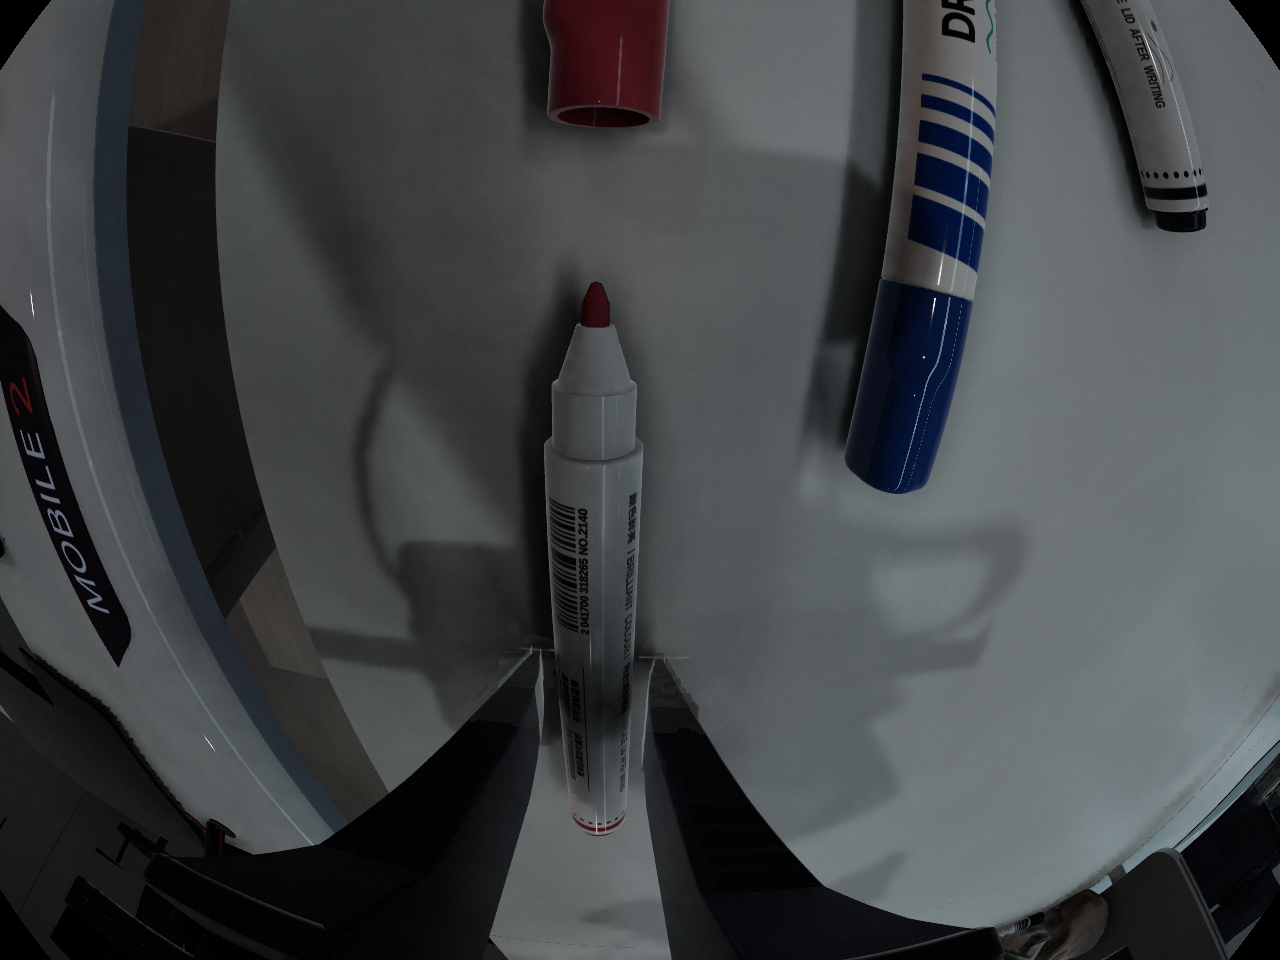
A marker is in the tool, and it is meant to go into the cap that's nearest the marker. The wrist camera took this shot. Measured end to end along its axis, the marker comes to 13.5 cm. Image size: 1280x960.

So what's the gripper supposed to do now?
It's lined up and straight, so guide it straight in.
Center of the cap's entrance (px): [603, 117]
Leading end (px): [596, 281]
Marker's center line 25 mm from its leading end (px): [593, 452]
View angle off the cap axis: 77°
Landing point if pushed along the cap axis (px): [606, 115]
